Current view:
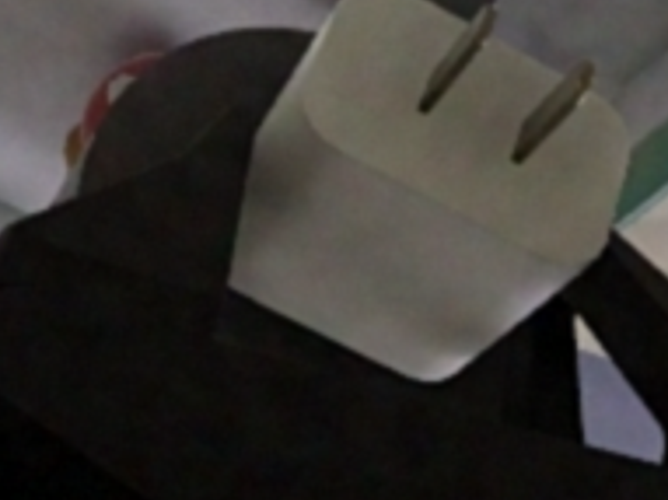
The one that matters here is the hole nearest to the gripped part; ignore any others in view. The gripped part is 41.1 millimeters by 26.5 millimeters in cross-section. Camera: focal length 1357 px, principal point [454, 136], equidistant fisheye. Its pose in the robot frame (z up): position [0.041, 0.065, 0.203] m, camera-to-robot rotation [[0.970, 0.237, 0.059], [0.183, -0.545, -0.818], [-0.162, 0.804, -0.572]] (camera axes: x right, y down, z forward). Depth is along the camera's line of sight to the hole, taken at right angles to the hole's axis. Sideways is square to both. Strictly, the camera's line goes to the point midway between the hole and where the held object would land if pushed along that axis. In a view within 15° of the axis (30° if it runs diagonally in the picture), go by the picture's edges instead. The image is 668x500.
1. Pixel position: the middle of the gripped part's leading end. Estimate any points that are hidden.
[351, 260]
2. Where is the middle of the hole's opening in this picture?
[326, 248]
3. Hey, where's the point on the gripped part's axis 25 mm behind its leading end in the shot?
[418, 183]
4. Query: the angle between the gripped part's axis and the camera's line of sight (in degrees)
32
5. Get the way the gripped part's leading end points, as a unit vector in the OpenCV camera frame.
[-0.41, 0.47, 0.78]
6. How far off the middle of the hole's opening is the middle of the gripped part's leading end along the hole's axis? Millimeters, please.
6 mm
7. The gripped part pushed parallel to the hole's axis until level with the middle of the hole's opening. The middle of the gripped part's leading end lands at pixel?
[334, 274]
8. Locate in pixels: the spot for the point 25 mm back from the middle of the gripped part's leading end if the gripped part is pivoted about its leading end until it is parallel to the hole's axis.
[434, 188]
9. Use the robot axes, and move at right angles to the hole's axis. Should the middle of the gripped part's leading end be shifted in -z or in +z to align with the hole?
-z
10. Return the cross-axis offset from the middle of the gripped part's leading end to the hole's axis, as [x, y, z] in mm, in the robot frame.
[-2.0, 0.7, -3.7]
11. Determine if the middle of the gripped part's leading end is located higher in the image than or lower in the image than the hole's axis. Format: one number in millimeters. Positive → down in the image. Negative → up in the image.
4
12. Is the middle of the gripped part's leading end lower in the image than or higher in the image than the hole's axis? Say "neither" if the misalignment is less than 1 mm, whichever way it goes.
lower
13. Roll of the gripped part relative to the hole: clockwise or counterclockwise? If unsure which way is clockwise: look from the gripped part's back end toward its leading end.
counterclockwise
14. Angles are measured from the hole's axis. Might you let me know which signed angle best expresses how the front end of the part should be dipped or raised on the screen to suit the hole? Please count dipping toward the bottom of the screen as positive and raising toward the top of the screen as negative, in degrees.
-4°
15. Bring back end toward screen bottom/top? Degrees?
Toward screen bottom, 4°
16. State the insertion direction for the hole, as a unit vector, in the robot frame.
[-0.33, -0.95, 0.00]
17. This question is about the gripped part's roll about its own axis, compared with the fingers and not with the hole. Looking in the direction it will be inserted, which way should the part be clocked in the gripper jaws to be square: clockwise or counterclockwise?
Counterclockwise
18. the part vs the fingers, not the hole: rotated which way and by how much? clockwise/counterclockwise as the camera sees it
clockwise, 9°
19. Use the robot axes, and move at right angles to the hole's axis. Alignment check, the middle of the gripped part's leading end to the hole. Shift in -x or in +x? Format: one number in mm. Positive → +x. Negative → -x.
-2
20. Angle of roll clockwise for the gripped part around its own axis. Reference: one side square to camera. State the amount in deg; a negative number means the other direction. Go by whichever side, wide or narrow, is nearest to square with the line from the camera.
-17
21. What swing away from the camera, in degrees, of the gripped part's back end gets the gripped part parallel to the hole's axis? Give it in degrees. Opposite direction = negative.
3
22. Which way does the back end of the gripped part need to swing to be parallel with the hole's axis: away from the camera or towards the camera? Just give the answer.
away
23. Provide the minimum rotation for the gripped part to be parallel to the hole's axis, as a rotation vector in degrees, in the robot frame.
[0, 0, -5]
